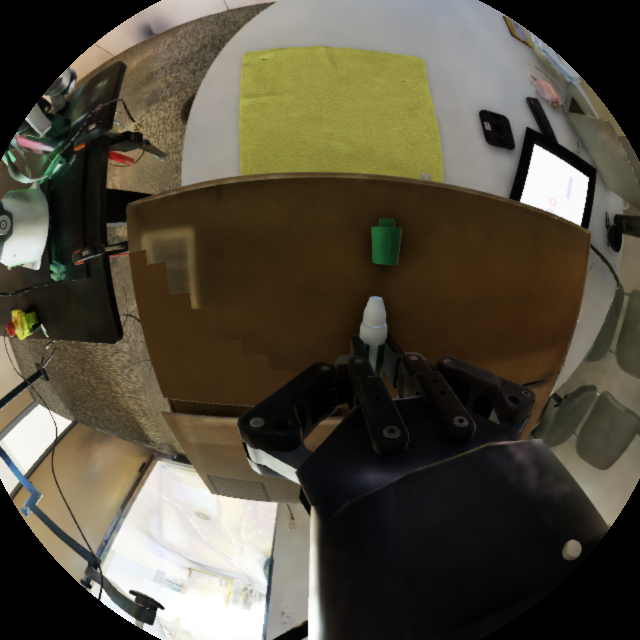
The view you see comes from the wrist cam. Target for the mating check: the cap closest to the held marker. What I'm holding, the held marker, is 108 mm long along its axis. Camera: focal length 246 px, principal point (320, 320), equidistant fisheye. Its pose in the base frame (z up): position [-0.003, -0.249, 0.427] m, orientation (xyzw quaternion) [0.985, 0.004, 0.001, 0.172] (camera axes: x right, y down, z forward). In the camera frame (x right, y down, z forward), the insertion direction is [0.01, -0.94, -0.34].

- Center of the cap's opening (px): (385, 263)
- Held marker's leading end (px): (376, 298)
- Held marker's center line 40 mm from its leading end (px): (371, 354)
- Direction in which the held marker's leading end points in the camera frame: [0.00, -0.93, -0.36]
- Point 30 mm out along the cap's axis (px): (381, 308)
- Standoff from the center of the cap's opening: 21.1 mm
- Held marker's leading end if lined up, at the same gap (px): (382, 295)
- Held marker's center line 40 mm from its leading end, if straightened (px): (370, 355)
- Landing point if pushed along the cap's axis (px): (378, 264)

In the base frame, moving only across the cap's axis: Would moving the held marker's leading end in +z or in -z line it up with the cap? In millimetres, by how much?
Unclear from this view: somewhere between 10.0 mm -z and 0.0 mm. I'd look again from closer, or from another side.

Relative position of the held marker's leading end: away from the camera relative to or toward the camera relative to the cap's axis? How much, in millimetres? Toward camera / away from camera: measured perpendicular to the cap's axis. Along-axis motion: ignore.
Unclear from this view: somewhere between 31.0 mm toward and 5.0 mm toward. I'd look again from closer, or from another side.

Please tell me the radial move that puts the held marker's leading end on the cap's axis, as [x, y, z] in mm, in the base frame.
[6.5, 0.0, -8.1]

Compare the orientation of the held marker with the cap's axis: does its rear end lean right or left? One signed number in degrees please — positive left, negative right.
0

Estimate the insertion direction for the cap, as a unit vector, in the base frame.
[0.00, 1.00, 0.00]

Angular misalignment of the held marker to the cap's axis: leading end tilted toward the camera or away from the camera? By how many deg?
Toward, 2°
